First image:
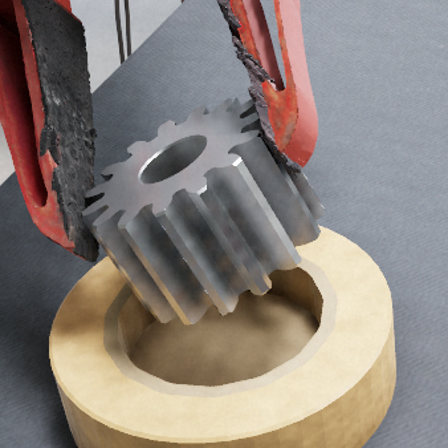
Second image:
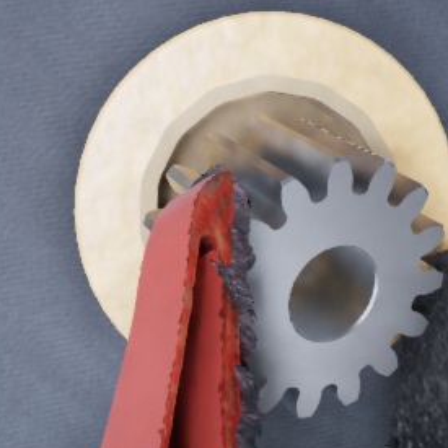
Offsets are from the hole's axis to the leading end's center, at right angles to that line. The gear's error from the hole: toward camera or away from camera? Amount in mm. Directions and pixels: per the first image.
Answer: Away from camera, 3.5 mm.
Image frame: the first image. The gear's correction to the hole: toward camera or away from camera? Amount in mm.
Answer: Toward camera, 3.5 mm.
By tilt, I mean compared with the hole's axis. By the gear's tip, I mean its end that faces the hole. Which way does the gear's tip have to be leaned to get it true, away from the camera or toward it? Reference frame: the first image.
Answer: Away
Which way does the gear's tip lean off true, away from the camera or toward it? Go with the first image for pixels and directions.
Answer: Toward
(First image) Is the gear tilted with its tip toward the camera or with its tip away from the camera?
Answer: It's tilted 9° with its tip toward the camera.
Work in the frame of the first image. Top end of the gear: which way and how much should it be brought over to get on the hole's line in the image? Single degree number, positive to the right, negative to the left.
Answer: 21°
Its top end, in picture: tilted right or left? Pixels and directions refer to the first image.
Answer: left
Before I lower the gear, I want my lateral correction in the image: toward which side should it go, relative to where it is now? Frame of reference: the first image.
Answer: The left.
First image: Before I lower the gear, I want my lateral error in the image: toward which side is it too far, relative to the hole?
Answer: The right.
